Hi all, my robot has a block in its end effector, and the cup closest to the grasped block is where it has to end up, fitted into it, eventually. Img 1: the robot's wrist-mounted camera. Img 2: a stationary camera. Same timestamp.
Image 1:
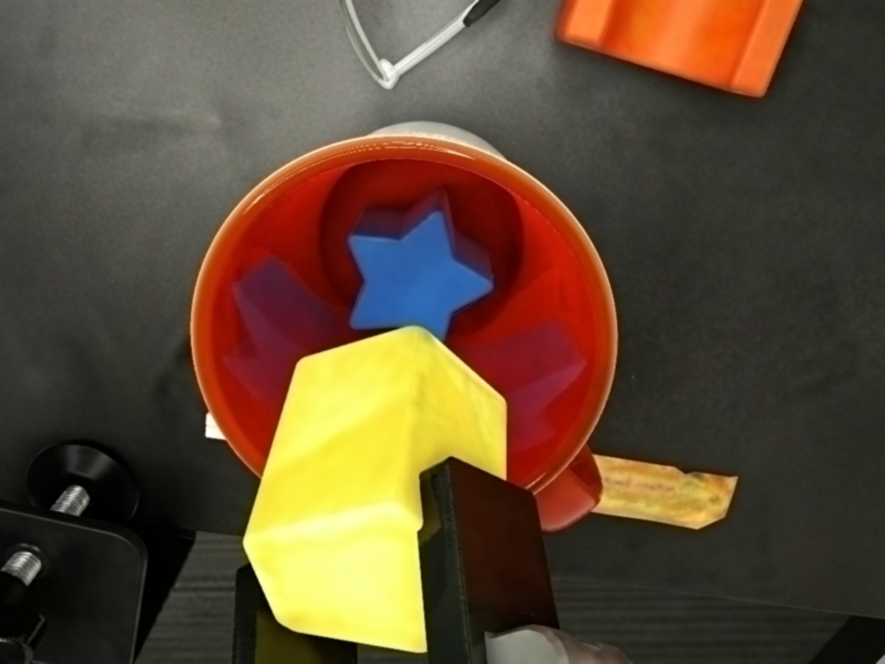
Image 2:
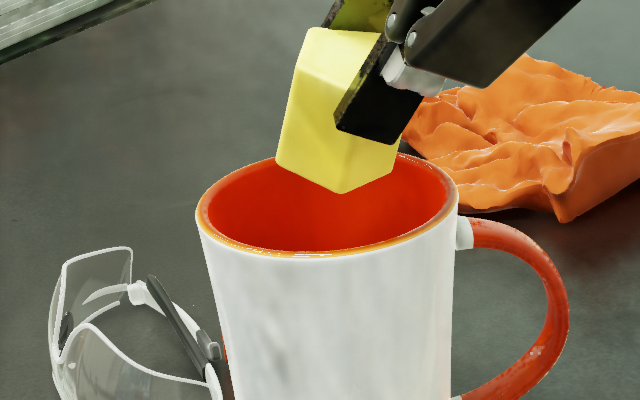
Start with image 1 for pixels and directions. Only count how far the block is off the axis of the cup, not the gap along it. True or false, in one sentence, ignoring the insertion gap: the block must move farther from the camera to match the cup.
False, it must not move farther from the camera.
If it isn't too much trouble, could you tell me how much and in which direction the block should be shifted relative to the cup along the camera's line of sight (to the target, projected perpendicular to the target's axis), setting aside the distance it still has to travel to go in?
3.7 mm toward the camera
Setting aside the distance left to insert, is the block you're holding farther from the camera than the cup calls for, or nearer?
Farther
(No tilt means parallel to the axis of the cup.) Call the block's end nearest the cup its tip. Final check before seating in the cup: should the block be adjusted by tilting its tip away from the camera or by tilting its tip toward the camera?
It should be adjusted by tilting its tip 20° away from the camera.
